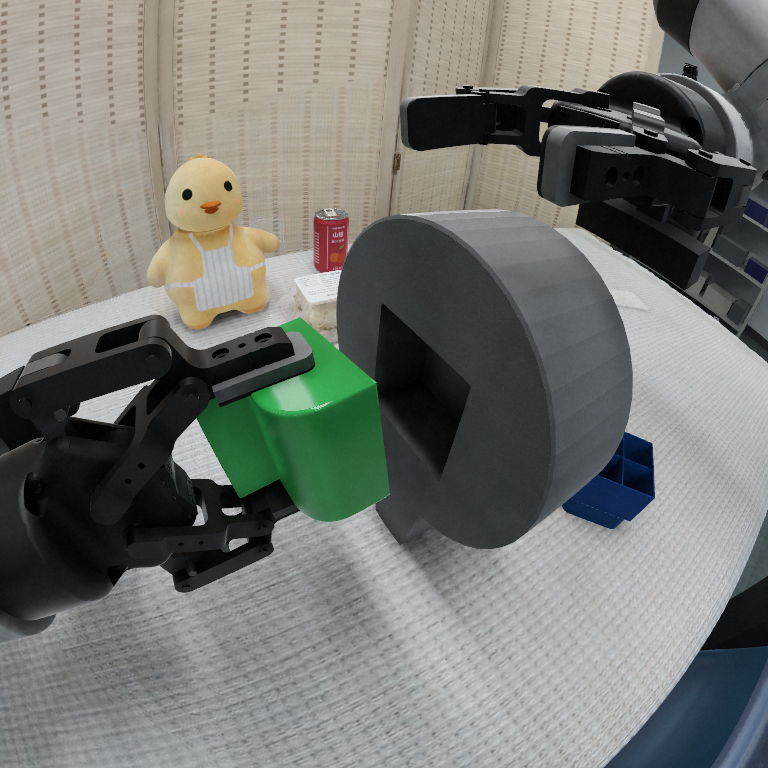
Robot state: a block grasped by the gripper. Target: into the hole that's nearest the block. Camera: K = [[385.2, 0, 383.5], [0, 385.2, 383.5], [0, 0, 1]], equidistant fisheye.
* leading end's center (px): (343, 405)
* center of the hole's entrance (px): (411, 394)
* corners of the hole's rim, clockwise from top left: (381, 302), (471, 386), (439, 482), (372, 399)
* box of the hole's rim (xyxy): [372, 302, 471, 482]
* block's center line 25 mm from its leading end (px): (291, 430)
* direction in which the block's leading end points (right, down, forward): [0.82, -0.40, 0.41]
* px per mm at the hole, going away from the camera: 1.0
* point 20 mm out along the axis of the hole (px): (374, 408)
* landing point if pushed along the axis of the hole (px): (407, 382)
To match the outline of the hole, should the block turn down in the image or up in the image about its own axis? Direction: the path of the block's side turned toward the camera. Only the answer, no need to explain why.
down
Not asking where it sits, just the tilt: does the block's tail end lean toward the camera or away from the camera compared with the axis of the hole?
away
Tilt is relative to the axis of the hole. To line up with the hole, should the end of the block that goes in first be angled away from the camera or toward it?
away
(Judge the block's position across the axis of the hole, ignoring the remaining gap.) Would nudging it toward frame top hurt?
Yes
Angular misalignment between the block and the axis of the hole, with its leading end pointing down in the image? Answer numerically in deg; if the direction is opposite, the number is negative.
-6
